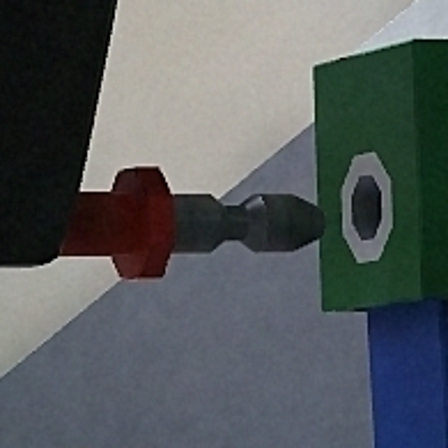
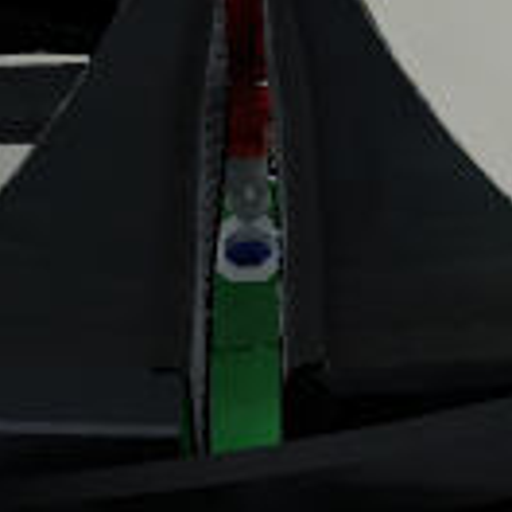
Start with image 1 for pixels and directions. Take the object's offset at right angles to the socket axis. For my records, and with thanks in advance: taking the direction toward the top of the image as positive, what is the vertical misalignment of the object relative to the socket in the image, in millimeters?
-1.6 mm
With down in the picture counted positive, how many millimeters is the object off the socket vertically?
1.6 mm
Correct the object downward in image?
No
